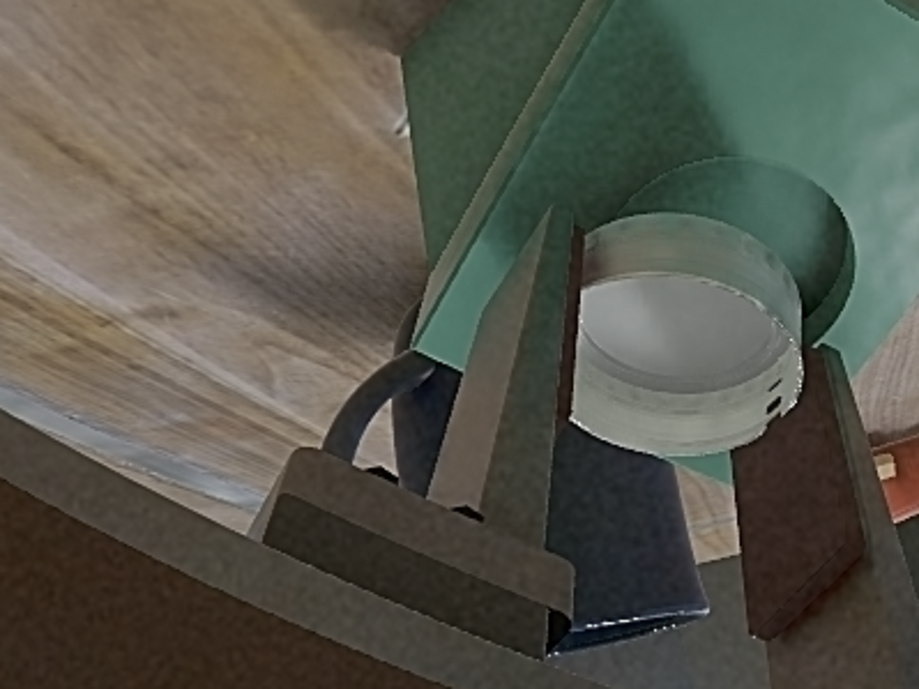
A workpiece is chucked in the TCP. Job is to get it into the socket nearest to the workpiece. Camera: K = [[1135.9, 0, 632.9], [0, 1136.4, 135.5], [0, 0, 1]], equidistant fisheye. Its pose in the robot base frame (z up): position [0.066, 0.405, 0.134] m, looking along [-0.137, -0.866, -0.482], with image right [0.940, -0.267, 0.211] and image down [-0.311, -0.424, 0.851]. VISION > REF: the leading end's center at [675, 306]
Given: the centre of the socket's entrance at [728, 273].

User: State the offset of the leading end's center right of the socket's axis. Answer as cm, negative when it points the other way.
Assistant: -0.9

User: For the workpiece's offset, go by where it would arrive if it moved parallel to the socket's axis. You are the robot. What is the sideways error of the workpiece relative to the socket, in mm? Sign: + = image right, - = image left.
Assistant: -9 mm

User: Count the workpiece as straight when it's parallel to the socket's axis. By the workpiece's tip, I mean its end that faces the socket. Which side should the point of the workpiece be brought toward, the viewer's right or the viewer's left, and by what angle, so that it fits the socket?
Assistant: The viewer's left, 8°

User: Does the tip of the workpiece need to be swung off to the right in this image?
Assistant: No.

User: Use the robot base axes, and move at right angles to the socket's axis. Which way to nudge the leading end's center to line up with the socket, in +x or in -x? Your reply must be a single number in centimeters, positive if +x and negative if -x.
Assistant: +0.8

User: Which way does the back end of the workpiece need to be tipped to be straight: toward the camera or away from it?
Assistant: The back end needs to be tipped toward the camera.

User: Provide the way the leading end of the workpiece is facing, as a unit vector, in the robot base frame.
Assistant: [0.18, -0.48, -0.86]
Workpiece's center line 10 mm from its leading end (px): [669, 354]
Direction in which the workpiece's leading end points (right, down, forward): [0.12, -0.59, 0.80]
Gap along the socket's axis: 0.9 cm
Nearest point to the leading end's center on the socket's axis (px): [732, 303]
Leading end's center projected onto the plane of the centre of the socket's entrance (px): [673, 276]
